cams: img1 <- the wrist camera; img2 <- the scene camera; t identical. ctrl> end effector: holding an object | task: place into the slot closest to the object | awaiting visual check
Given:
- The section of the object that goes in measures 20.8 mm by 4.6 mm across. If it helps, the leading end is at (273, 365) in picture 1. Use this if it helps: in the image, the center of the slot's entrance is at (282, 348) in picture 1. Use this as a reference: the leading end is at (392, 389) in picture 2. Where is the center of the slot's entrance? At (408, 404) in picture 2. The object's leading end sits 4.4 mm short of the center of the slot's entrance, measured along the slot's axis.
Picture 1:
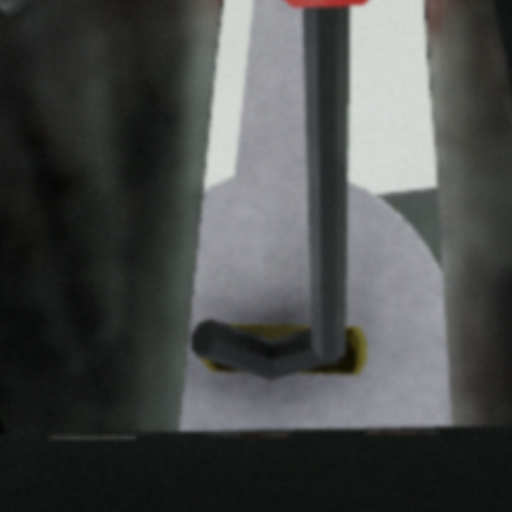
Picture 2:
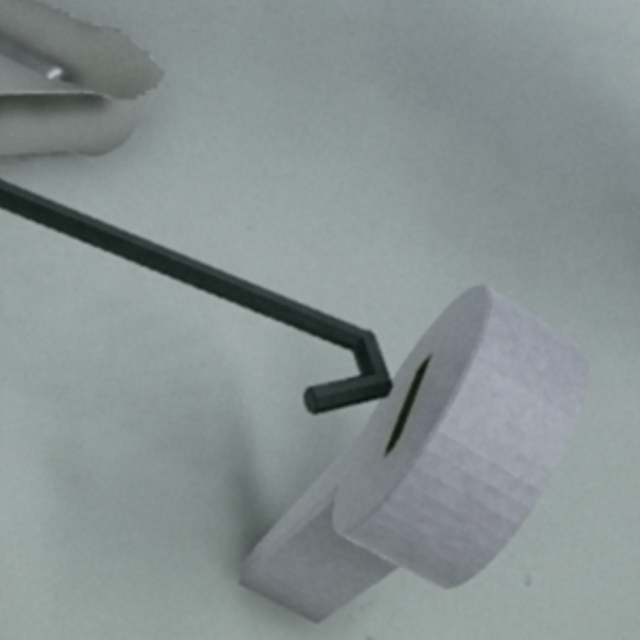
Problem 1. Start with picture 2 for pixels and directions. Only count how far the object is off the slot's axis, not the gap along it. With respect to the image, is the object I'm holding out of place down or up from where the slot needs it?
up

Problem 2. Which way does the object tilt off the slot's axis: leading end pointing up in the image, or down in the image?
Up

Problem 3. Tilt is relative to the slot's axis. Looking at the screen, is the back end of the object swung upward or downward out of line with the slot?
downward

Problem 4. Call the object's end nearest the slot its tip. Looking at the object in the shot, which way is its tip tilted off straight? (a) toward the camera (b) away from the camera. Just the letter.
a

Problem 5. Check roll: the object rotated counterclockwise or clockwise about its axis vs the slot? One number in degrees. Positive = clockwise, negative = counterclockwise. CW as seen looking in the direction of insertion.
-3.3

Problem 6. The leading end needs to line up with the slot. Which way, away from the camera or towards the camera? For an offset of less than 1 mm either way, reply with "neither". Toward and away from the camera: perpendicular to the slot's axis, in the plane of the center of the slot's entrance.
Away

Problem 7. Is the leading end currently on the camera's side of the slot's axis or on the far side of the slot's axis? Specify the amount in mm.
Camera's side, 3.0 mm

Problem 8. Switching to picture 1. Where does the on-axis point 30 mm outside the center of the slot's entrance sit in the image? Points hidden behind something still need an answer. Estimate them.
(286, 311)

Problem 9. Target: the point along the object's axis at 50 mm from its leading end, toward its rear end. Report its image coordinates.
(262, 220)

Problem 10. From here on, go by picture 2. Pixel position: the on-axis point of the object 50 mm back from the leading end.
(112, 276)

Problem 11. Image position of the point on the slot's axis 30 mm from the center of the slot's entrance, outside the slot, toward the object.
(259, 317)

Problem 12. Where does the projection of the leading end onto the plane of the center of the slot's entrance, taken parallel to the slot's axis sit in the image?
(413, 402)

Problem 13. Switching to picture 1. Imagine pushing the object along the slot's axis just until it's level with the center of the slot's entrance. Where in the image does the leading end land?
(273, 370)

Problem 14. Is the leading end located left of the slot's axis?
Yes

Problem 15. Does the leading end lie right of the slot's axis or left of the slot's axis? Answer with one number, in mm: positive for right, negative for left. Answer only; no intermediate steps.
-1.3

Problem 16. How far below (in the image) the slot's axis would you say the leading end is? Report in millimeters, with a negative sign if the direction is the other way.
2.9

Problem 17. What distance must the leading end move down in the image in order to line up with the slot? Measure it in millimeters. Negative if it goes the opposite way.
-2.9

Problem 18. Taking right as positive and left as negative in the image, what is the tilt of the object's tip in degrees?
2.5°

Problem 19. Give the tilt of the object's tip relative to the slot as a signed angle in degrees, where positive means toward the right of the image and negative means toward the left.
+2.5°
